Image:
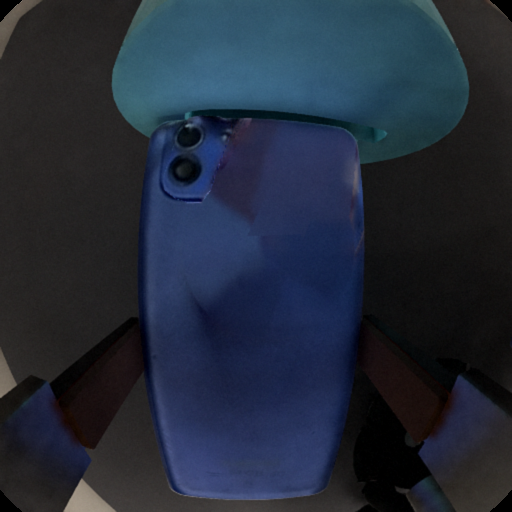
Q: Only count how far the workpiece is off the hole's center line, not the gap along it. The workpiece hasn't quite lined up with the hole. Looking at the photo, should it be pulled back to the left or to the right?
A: It should be pulled back to the right.
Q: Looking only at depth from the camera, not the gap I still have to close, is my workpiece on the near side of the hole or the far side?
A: It's on the near side.
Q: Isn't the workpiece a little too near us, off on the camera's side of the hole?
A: Yes
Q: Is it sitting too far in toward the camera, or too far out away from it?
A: Too far in toward the camera
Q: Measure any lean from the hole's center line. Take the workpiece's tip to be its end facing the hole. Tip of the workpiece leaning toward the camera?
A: No
